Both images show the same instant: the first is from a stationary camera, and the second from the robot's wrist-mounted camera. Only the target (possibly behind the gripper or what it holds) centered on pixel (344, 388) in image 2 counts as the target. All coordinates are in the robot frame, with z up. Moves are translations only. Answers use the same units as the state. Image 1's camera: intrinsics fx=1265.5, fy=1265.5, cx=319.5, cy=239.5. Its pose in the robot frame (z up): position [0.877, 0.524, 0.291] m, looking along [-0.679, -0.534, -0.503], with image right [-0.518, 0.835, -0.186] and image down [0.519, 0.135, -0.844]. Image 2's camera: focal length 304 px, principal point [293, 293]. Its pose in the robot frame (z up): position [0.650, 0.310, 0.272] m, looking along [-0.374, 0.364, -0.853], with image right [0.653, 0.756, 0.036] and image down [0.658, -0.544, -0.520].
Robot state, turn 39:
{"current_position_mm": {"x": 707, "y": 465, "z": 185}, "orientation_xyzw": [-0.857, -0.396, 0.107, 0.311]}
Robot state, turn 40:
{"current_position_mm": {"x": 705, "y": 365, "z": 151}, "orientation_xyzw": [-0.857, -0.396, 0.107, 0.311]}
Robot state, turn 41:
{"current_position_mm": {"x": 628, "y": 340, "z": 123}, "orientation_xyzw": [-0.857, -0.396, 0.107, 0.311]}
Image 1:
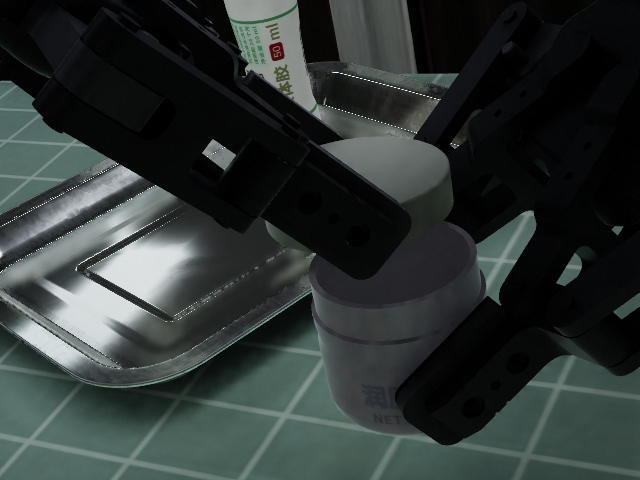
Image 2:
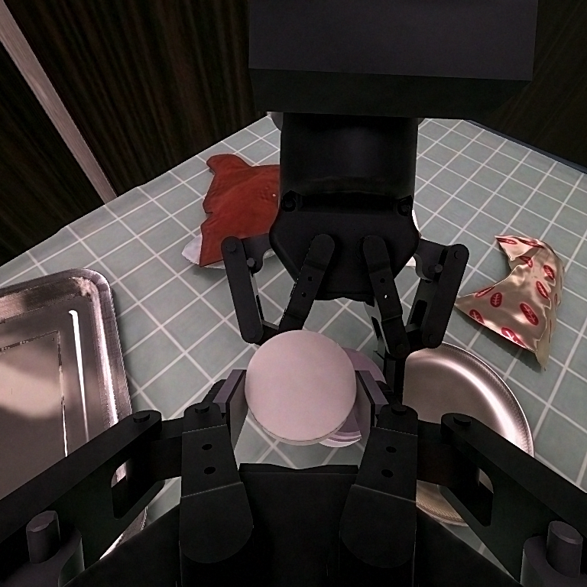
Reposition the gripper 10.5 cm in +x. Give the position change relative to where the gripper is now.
{"x": 105, "y": 0, "z": 0}
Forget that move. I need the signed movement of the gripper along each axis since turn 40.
{"x": -77, "y": -25, "z": -28}
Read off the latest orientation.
[-0.857, -0.396, 0.107, 0.311]
